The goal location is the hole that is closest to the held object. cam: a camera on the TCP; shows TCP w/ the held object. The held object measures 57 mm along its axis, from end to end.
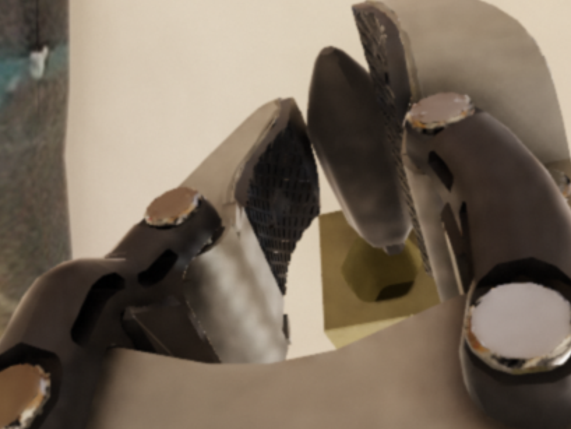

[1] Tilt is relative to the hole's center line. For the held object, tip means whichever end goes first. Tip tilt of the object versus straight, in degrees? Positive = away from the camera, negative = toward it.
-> -11°
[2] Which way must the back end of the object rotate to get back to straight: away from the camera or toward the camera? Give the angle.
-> Toward the camera, 11°
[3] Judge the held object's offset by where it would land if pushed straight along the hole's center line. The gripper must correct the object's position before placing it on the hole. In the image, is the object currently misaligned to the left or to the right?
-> To the right
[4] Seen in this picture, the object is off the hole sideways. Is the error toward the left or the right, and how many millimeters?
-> Toward the right, 5 mm
